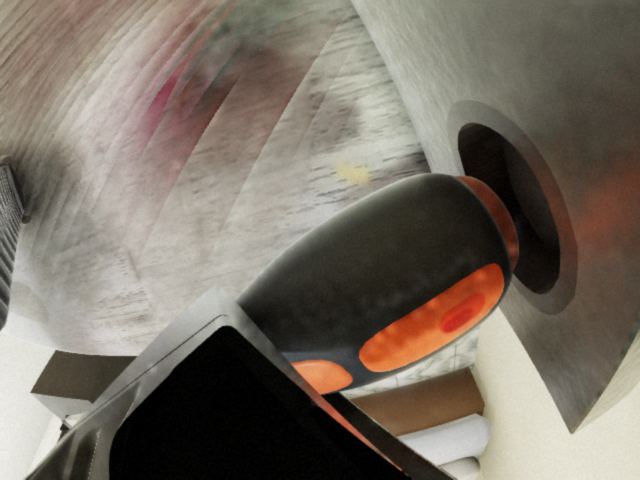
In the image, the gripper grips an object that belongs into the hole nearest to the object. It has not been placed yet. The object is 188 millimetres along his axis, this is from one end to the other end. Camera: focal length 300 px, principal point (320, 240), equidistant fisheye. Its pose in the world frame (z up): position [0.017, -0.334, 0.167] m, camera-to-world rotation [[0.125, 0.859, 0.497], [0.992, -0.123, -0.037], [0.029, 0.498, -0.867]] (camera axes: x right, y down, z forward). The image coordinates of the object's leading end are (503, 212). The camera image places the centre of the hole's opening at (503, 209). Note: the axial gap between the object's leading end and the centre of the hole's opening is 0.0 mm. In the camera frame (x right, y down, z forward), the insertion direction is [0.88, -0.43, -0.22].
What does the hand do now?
Tilt the object's tail end 5.3 degrees toward the top of the picture, pivoting on its leading end. Then push it straight in.
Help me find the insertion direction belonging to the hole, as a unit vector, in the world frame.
[-0.36, 0.93, 0.00]
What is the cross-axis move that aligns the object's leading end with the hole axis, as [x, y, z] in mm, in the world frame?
[-0.6, -0.2, 0.3]
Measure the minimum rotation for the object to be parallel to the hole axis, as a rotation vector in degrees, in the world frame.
[2, 1, -5]
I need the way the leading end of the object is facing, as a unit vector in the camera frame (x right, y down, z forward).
[0.83, -0.51, -0.21]
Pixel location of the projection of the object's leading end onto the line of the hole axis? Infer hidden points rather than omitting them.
(503, 209)
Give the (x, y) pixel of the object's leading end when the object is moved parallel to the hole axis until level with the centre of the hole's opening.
(503, 212)
